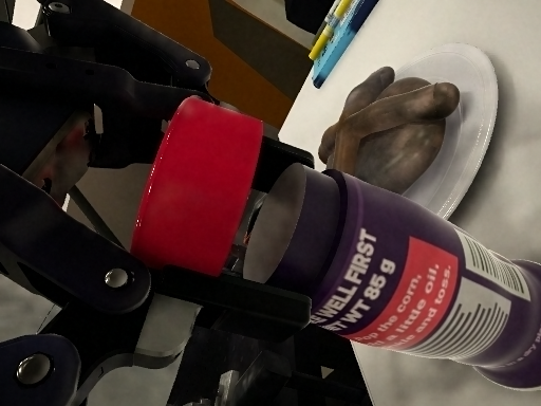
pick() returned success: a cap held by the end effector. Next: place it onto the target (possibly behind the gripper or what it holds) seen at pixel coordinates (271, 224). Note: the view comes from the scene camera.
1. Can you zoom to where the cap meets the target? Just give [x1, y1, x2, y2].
[100, 100, 350, 350]
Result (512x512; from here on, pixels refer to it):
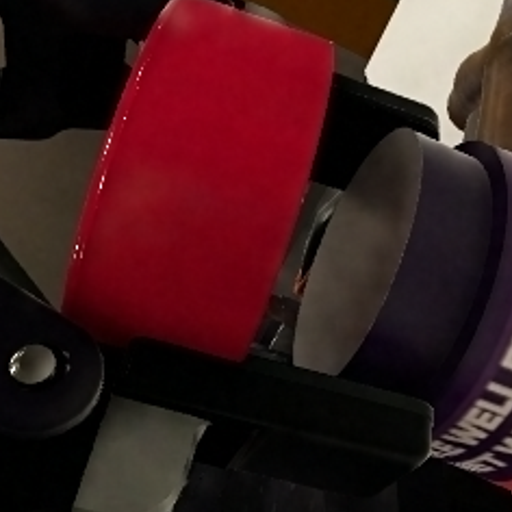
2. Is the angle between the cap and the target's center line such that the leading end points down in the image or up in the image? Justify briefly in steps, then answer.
Leading end at x=272, y=215
20 mm back along its center line: x=131, y=171
If it were straight, that would be at x=134, y=159
The difference has a component of 11.9 px down in the image
At about 7.43 px/mm, that's 11.9 / 7.43 = 1.6 mm
Its tail end leans asin(1.6 / 20) = 5° that way, so its leading end points up in the image
=> Up
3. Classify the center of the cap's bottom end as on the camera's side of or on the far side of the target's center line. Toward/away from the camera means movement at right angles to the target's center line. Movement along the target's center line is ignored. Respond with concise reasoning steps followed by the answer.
Leading end at x=272, y=215, target at x=350, y=254
Gap along the axis ≈ 13.8 mm
Pushed straight on, it lands at x=358, y=249
Its miss has a component of 6.0 px towards the camera
Scale that way ≈ 1.9 px/mm
Offset = 6.0 / 1.9 = 3.2 mm
=> Camera's side
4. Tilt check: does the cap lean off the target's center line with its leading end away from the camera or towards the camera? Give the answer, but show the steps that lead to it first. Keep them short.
If it were straight, the cap would be seen about 81° from end-on
It's seen about 84° from end-on
Its tail end leans 84 - 81 = 3° away from the camera, so its leading end points towards the camera
=> Towards
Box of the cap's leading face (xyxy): [218, 42, 334, 395]
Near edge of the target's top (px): x=395, y=274
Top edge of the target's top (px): x=401, y=126
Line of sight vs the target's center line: 74°
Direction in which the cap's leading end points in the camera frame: [0.93, 0.30, 0.21]
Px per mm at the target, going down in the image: 6.6
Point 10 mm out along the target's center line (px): x=290, y=230
